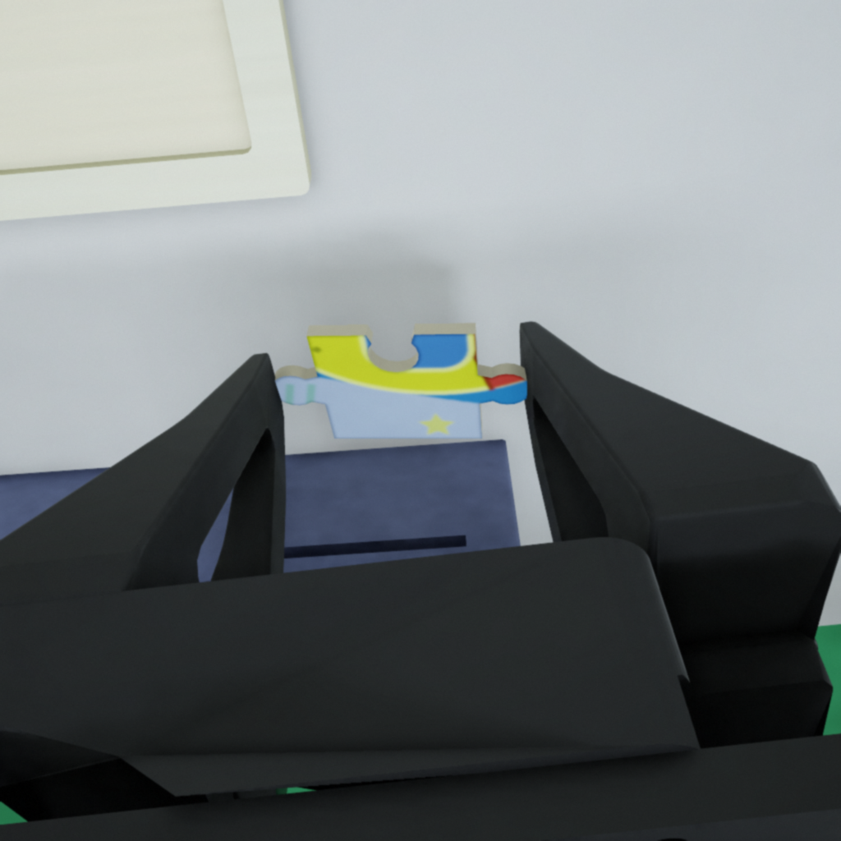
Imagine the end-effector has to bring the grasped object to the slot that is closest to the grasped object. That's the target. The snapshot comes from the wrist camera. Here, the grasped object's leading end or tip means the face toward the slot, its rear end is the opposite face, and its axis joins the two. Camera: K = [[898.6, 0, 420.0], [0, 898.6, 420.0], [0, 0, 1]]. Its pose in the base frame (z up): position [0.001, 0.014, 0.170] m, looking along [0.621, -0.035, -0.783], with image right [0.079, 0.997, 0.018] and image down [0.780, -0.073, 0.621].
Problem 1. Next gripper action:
Swing the grasped object's rear end 3 deg right and 12 deg away from the camera, pivoting on its leading end. Turn it 6 deg counterclockwise, as seen from its rear end. Move the grasped object 14 mm left and 2 mm away from the camera. Then push it straight in.

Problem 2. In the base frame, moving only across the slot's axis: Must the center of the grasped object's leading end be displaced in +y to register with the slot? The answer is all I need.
No

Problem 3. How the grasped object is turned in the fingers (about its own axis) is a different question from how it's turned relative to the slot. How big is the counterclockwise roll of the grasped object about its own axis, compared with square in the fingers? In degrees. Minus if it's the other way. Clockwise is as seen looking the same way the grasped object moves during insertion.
-9

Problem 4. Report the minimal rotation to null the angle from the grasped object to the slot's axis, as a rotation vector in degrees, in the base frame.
[0, -12, -1]

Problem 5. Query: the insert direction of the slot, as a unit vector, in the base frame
[1.00, 0.00, 0.00]

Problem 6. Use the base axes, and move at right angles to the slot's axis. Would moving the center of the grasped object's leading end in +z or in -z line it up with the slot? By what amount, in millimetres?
1 mm -z

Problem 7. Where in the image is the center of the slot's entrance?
[355, 548]

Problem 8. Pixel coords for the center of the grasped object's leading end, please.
[408, 433]

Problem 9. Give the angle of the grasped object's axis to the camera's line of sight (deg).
39

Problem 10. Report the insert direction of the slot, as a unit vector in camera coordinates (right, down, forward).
[0.08, 0.78, 0.62]

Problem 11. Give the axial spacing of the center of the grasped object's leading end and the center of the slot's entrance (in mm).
32

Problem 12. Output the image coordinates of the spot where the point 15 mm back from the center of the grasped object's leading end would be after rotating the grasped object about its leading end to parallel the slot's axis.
[401, 370]

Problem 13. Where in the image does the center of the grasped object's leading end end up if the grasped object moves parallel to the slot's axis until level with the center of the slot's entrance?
[420, 545]

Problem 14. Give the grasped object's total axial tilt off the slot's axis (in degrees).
12
